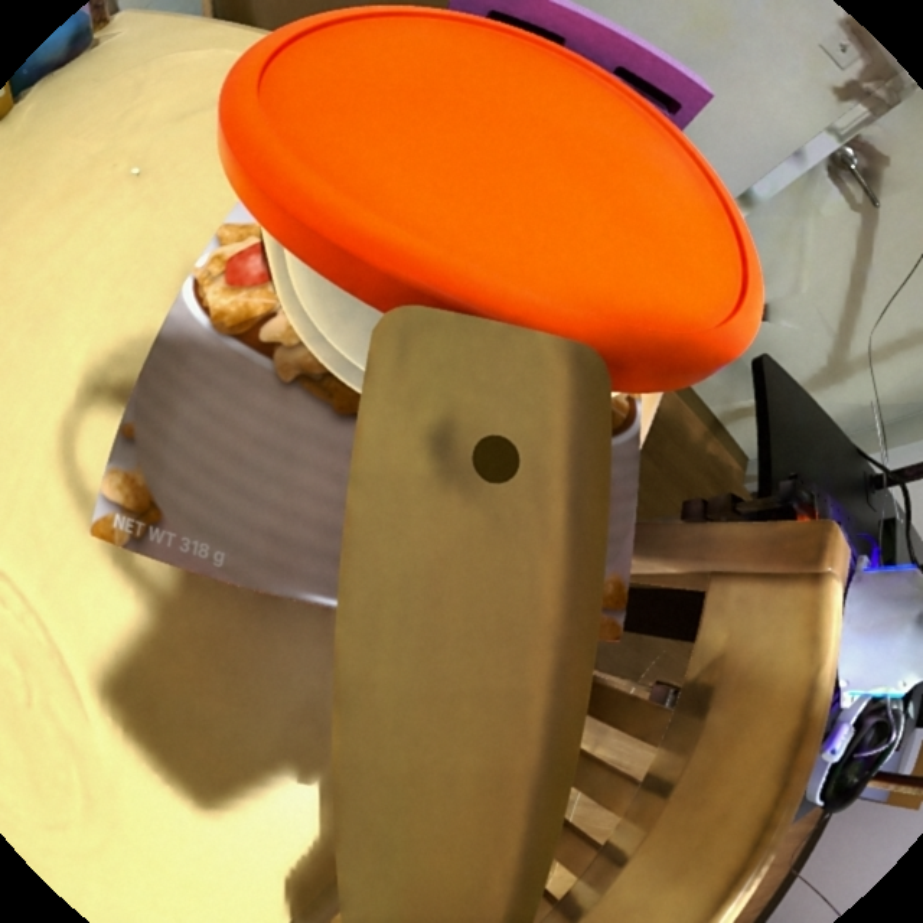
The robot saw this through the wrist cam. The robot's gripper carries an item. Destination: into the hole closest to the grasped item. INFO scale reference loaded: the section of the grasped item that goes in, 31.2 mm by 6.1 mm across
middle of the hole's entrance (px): x=525, y=30
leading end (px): x=498, y=334
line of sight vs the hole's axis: 13°
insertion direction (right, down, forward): [0.20, -0.94, 0.28]
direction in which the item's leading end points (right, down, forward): [0.09, -0.97, 0.25]
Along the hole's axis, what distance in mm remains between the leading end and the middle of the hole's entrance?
Unclear when looking along the axis: roughly 156 to 177 mm. A side view would settle it.
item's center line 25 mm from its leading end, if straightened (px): x=457, y=527
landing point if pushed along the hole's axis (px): x=556, y=36
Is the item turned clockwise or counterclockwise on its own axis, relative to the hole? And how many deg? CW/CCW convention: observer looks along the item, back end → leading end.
4° counterclockwise
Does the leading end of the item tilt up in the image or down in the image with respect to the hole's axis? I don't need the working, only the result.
up
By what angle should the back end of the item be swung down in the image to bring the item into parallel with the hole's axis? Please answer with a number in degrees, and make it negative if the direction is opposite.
-2
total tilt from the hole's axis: 7°
